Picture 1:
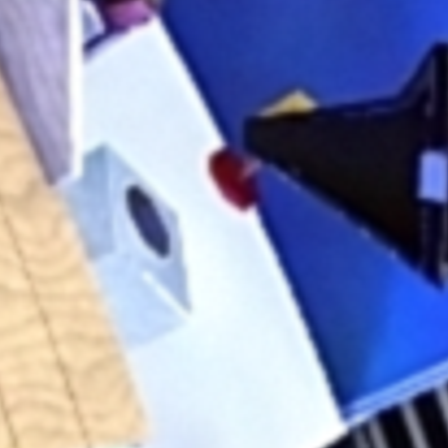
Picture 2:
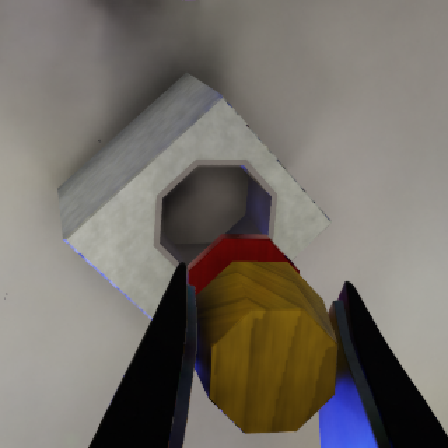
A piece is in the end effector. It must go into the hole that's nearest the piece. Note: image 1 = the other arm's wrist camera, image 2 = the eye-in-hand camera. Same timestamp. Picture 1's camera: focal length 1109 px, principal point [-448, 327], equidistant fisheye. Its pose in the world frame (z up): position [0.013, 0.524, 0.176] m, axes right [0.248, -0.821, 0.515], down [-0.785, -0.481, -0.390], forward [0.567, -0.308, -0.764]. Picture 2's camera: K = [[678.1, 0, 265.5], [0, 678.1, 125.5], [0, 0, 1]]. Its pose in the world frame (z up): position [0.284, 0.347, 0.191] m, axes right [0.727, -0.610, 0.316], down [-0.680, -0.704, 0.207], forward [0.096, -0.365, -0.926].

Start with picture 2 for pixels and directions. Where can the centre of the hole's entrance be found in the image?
[216, 219]
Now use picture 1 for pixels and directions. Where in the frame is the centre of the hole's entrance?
[148, 221]
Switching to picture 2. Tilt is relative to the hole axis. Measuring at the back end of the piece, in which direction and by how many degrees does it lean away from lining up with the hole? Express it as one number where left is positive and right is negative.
+9°
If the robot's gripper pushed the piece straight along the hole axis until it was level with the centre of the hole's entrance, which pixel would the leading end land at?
[202, 228]
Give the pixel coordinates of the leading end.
[241, 287]
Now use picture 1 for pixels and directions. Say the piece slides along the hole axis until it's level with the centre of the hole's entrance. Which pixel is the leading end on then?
[148, 228]
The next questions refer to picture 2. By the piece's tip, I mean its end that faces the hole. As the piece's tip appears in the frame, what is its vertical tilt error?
Tip tilted down
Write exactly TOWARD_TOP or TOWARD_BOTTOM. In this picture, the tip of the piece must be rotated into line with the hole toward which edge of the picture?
TOWARD_TOP
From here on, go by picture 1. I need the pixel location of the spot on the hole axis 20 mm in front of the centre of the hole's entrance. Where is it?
[196, 194]
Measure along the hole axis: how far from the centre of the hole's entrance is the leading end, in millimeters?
33.3 mm
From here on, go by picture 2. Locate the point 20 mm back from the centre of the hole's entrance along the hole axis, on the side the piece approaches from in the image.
[240, 250]
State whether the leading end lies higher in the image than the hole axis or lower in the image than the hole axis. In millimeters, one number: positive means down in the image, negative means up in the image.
1.7
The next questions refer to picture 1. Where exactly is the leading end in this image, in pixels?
[229, 182]
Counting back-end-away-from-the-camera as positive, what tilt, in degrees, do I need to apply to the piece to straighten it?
9 degrees
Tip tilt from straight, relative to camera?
9° away from the camera.
